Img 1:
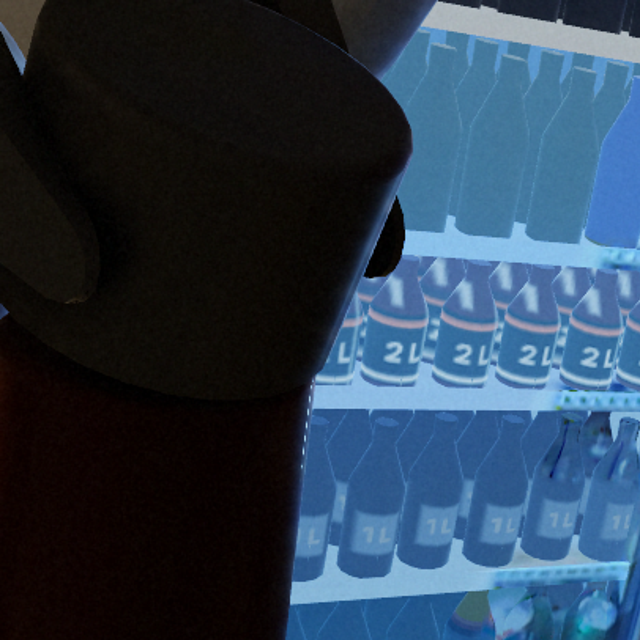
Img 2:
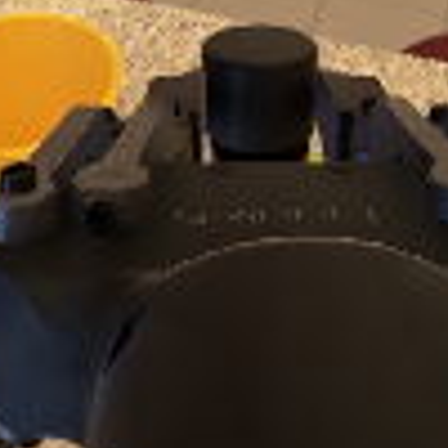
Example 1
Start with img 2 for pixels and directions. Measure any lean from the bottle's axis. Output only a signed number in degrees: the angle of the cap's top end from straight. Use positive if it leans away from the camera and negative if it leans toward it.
18
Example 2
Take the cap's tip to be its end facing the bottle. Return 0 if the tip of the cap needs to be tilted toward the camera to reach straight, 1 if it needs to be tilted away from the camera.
1
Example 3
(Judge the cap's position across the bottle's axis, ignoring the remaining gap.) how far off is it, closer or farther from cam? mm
closer, 0.7 mm
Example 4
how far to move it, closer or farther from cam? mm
farther, 0.7 mm
